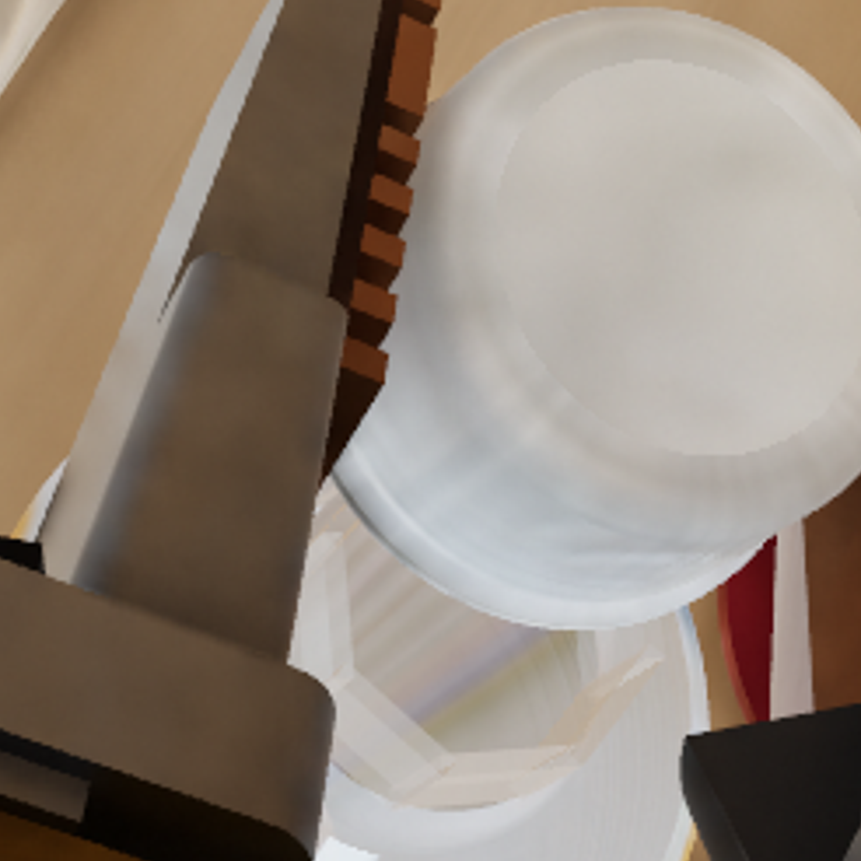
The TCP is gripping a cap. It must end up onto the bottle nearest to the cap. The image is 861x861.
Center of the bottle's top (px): [495, 596]
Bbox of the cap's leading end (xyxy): [285, 95, 801, 631]
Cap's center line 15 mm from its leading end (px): [672, 265]
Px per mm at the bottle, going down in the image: 14.9
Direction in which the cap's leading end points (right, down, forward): [-0.45, 0.38, 0.81]
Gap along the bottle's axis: 36.6 mm
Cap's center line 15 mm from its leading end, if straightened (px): [649, 260]

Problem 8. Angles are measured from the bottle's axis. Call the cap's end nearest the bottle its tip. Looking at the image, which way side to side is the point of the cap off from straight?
Left

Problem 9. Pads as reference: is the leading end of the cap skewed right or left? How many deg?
Left, 1°

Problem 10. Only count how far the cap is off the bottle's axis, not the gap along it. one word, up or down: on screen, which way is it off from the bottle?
up

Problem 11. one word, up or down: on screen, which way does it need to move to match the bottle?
down
